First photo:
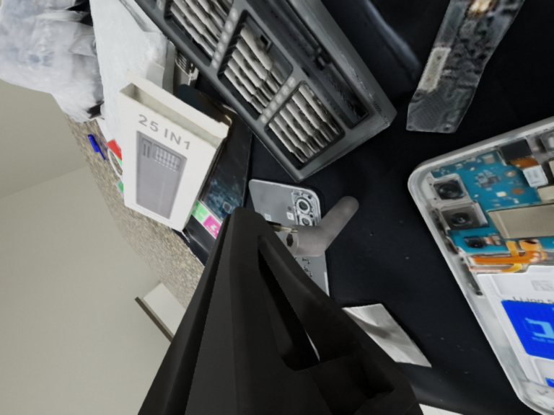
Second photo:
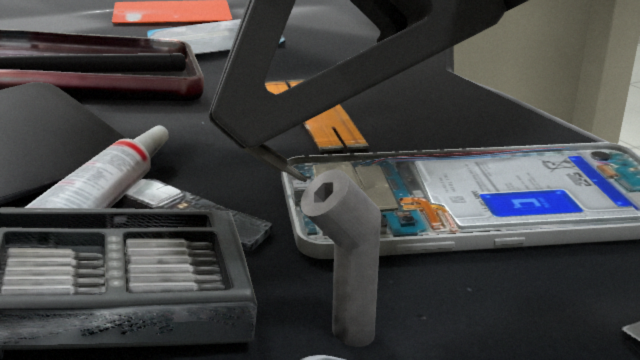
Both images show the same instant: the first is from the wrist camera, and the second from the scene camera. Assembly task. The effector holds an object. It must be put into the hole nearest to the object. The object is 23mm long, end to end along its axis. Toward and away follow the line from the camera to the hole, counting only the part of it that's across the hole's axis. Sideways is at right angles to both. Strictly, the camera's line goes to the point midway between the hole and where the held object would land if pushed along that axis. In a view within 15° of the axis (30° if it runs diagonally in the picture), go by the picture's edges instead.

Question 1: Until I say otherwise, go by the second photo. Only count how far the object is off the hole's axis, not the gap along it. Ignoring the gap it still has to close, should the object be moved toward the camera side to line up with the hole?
Yes
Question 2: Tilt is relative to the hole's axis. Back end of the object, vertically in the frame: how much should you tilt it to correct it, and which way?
9.9°, up
